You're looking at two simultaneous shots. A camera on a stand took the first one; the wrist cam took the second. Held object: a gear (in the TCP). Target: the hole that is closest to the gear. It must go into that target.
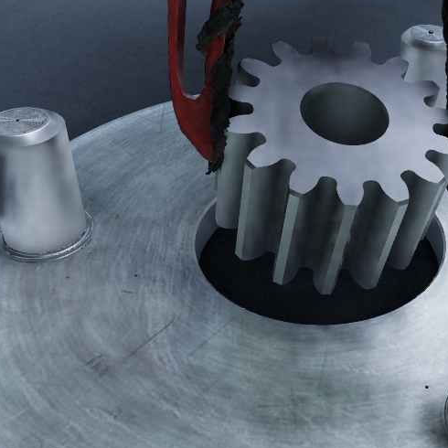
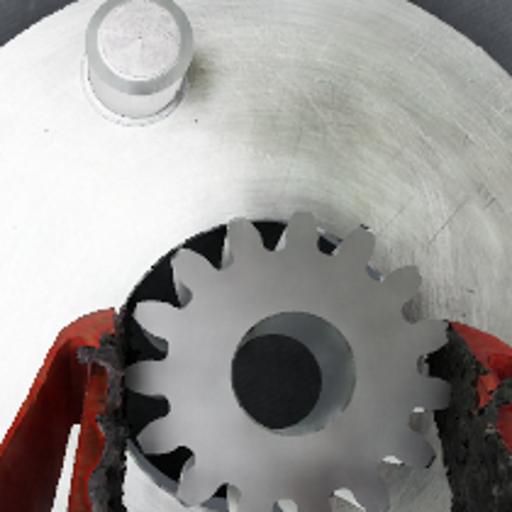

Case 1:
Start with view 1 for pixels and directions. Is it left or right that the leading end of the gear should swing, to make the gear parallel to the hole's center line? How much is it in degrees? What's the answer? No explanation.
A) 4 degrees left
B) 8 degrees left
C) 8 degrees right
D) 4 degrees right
C
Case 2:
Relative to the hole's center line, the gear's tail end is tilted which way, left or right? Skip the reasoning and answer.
right
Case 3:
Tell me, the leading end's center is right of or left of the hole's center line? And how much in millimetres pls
0.0 mm
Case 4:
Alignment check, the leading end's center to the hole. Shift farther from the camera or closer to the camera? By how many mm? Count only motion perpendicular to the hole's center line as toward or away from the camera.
farther, 0.5 mm
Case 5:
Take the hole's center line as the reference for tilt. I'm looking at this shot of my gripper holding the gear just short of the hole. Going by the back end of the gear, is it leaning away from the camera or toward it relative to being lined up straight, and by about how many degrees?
Toward the camera, 14°
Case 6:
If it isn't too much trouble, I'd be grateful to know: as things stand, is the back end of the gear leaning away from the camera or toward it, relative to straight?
Toward
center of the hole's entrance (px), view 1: (321, 233)
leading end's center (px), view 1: (322, 204)
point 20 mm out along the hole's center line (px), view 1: (324, 150)
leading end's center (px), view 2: (273, 381)
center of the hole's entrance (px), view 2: (263, 374)
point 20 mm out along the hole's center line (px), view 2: (290, 403)
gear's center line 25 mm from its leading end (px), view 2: (293, 373)
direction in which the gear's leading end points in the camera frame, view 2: [-0.02, 0.34, 0.94]
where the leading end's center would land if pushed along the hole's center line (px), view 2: (263, 371)
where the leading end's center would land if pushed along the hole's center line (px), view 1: (321, 234)
